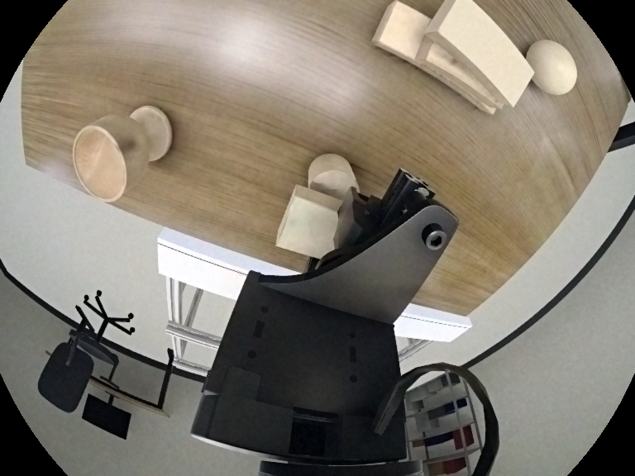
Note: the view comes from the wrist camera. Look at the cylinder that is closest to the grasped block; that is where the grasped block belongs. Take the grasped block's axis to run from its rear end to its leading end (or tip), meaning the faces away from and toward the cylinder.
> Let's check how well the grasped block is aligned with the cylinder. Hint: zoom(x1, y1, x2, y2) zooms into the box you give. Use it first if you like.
zoom(260, 100, 440, 280)
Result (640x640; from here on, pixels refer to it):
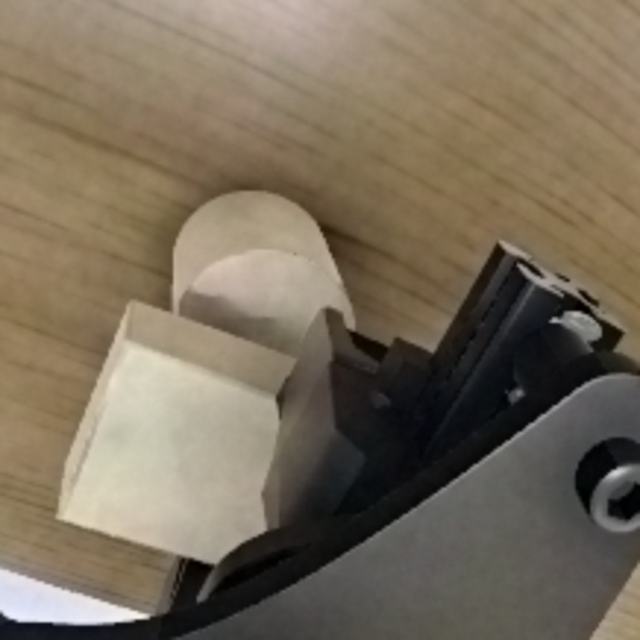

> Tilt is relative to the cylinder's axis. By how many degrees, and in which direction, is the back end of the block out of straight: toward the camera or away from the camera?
3°, toward the camera

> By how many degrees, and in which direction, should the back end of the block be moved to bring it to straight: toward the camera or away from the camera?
3°, away from the camera

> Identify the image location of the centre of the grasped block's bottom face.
[282, 448]

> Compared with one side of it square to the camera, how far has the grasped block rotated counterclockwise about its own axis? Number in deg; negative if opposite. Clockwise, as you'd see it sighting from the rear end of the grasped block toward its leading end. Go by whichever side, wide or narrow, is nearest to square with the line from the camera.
-34

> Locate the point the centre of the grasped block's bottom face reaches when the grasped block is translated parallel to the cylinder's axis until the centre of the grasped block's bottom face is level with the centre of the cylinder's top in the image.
[274, 398]

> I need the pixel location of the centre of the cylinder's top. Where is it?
[265, 334]

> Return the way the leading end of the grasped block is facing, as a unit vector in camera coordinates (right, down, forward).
[-0.02, -0.59, 0.81]

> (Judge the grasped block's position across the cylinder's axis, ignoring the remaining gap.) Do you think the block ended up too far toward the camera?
No

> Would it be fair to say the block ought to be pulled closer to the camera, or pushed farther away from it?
pulled
